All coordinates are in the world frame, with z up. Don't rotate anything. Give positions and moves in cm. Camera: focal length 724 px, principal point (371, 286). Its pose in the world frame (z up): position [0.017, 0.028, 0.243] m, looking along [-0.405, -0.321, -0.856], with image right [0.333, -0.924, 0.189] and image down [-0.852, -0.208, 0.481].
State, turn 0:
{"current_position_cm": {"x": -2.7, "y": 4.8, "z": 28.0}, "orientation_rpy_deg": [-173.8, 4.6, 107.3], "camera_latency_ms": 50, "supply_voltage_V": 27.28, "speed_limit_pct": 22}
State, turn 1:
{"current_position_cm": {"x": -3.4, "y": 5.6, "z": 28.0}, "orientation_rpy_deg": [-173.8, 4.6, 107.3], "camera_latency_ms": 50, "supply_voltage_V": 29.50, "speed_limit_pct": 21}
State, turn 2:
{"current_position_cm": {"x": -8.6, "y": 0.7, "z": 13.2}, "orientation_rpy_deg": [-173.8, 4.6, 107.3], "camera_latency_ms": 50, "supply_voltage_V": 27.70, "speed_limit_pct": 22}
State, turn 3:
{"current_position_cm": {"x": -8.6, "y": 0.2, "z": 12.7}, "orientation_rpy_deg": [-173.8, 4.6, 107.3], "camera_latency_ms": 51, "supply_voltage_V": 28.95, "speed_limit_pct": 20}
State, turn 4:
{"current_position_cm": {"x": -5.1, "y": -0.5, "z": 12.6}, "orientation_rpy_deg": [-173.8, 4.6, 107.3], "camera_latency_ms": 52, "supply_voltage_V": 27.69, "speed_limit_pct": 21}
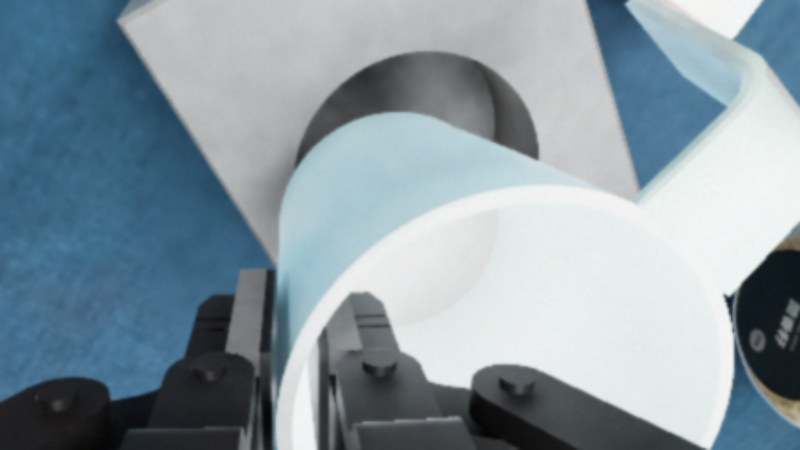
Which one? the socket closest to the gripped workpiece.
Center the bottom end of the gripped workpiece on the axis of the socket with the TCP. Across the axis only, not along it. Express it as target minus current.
{"x": 1.4, "y": -0.5, "z": 0.0}
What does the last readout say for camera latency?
52 ms
